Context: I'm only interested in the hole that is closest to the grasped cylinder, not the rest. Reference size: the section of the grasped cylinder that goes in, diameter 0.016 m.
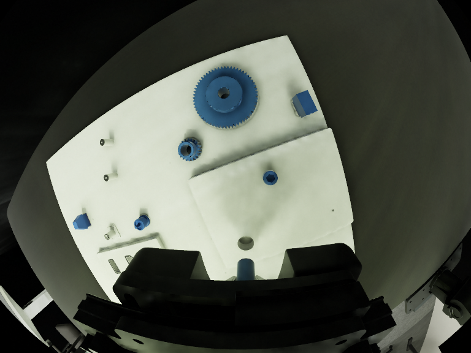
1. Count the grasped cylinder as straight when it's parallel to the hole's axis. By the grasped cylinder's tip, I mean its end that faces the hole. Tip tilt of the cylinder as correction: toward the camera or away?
As correction, the tip should be tilted 6.5° away from the camera.

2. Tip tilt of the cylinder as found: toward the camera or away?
As found, the tip is tilted 6.5° toward the camera.

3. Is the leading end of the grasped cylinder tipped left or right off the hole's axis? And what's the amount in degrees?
right, 0.4°

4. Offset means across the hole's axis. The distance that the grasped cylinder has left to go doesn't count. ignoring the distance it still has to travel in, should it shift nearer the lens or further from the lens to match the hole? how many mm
nearer the lens, 9 mm

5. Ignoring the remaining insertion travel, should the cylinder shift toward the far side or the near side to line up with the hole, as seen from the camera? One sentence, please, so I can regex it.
It should shift toward the near side.
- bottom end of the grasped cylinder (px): (245, 264)
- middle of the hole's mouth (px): (245, 243)
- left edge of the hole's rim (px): (237, 243)
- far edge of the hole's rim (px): (245, 250)
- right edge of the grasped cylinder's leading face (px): (254, 264)
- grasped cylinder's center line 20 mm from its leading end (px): (245, 279)
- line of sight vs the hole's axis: 28.4°
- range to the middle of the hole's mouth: 20.1 cm
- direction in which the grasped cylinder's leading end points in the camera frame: [0.05, -0.26, 0.96]
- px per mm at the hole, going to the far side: 0.8
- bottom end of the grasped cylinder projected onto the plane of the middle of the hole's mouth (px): (245, 251)
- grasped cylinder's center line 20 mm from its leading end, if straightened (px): (245, 277)
